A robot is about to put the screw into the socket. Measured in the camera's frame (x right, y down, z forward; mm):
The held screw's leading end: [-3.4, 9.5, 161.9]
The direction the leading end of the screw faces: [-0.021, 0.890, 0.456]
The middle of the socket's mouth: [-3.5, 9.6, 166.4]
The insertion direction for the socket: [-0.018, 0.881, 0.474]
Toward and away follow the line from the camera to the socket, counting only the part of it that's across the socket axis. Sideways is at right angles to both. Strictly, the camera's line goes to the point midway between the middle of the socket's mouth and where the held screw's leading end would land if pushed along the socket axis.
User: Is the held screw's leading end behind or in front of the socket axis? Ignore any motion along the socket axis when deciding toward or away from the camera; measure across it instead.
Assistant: In front
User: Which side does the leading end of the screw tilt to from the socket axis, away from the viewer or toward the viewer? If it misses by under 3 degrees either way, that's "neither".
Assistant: neither
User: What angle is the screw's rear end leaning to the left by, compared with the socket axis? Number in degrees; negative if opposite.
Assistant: 0
